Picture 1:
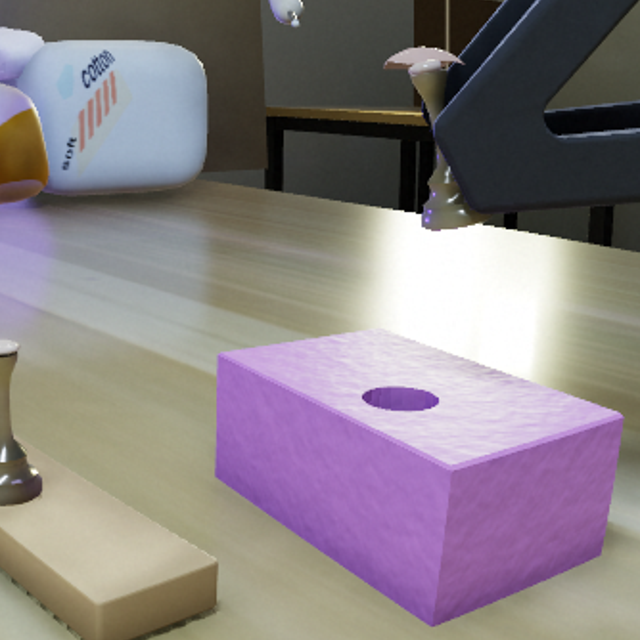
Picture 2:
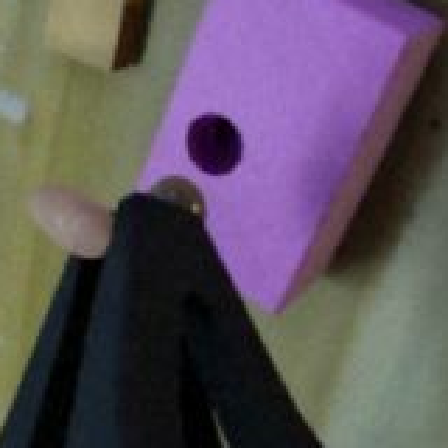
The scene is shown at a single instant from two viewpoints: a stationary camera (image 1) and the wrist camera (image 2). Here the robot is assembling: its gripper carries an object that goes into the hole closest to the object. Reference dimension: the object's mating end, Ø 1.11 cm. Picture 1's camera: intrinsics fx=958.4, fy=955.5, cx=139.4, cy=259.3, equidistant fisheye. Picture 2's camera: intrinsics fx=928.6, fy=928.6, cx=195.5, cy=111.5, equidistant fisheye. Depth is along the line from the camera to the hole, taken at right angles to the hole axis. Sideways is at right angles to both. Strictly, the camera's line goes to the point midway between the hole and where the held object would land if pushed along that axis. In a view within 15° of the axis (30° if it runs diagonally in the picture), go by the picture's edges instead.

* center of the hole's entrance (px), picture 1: (400, 398)
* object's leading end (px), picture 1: (458, 222)
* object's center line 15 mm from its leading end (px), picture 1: (439, 123)
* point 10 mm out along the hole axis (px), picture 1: (404, 334)
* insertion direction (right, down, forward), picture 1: [0.01, 0.98, 0.18]
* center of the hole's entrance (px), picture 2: (213, 144)
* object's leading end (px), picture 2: (178, 211)
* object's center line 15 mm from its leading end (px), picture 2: (116, 218)
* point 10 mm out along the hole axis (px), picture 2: (186, 156)
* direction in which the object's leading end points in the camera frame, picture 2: [0.59, 0.03, 0.81]
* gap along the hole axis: 26.2 mm
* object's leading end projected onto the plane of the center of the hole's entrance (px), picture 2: (252, 172)
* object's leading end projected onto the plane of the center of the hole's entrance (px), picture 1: (447, 390)

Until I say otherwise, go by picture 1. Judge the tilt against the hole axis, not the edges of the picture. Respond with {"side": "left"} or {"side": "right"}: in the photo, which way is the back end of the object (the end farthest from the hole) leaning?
{"side": "left"}

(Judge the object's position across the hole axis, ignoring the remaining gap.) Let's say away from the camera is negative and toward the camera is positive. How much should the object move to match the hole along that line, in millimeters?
+5.6 mm

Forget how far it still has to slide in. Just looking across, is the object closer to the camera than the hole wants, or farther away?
farther away
